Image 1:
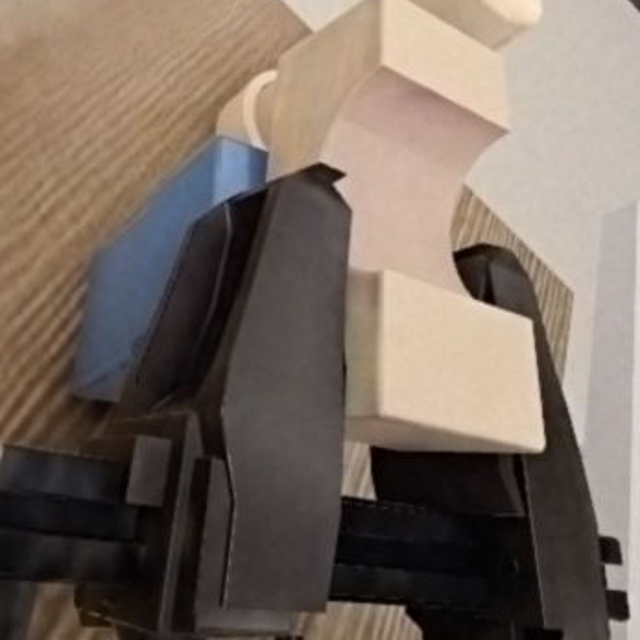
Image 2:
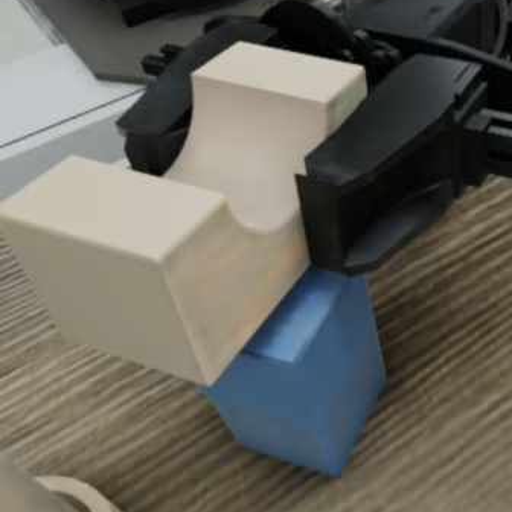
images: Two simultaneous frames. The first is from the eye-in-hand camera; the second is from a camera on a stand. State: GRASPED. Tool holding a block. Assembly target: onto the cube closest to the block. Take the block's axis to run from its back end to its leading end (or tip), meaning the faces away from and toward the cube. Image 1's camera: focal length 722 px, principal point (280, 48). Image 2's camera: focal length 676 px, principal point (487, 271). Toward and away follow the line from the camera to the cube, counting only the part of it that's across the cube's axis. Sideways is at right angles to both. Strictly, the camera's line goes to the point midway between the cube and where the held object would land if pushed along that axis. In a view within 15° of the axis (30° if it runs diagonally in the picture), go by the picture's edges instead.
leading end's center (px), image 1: (330, 236)
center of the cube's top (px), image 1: (285, 227)
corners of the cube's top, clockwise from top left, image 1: (215, 128), (345, 176), (359, 330), (208, 293)
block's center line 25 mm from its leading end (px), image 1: (440, 197)
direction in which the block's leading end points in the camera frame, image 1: [-0.60, 0.41, 0.69]
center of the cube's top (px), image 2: (264, 288)
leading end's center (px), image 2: (240, 252)
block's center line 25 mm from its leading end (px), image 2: (209, 144)
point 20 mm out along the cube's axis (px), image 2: (236, 220)
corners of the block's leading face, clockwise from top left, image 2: (63, 341), (262, 157), (375, 185), (209, 389)
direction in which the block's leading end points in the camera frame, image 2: [-0.04, 0.73, 0.68]
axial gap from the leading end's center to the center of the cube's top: 5.9 mm
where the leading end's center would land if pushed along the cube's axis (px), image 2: (248, 271)
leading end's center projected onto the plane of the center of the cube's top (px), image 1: (309, 249)

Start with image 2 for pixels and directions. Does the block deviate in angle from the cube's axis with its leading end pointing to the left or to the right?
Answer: left

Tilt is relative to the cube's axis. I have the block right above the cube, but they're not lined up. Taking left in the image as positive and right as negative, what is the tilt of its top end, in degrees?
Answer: -5°

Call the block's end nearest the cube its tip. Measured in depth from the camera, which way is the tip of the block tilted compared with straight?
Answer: Toward the camera

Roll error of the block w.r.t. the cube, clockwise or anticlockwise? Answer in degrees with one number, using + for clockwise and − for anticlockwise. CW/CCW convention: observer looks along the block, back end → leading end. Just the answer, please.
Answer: 1

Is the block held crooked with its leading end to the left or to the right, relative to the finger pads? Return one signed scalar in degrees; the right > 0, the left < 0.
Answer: 0

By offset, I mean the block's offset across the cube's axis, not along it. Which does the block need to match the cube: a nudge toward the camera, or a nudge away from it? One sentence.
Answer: It needs a nudge toward the camera.

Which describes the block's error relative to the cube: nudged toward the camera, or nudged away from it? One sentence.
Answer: It's nudged away from the camera.

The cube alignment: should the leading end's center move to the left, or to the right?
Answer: right

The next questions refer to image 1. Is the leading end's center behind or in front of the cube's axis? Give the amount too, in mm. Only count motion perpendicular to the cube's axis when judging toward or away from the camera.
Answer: behind, 2.3 mm
